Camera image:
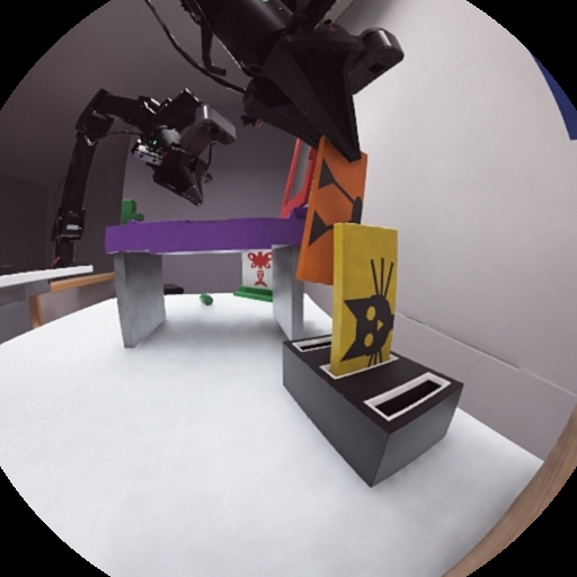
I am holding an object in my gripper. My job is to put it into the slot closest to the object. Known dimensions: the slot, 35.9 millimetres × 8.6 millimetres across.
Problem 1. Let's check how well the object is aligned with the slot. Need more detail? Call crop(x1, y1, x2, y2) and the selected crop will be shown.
crop(190, 110, 510, 430)
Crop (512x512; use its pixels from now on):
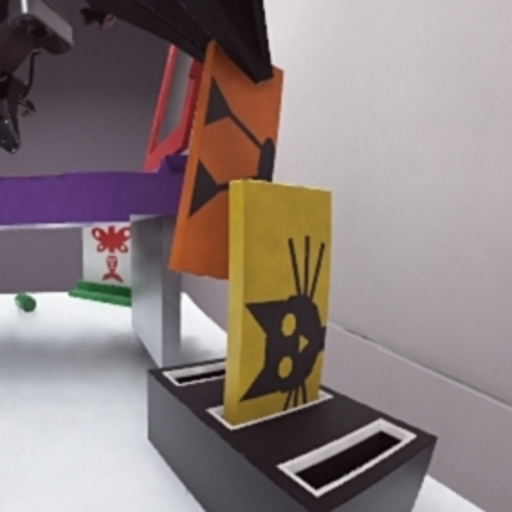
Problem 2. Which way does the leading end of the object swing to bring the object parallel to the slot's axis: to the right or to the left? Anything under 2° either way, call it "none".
right
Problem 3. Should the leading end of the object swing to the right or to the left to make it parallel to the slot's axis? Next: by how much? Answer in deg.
9° right
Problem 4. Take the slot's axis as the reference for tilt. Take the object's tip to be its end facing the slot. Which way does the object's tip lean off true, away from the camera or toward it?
Toward
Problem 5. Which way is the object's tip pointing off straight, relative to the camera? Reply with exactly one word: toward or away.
toward
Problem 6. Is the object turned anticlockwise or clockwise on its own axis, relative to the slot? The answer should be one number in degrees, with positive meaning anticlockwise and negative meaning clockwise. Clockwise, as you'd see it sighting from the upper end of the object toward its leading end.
-1
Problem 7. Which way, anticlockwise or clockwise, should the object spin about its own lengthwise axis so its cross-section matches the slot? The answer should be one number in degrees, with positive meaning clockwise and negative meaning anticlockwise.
-1
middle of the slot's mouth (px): (218, 370)
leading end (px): (213, 278)
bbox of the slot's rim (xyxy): [168, 358, 265, 383]
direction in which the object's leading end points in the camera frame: [-0.18, 0.98, 0.05]
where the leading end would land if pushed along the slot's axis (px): (211, 371)
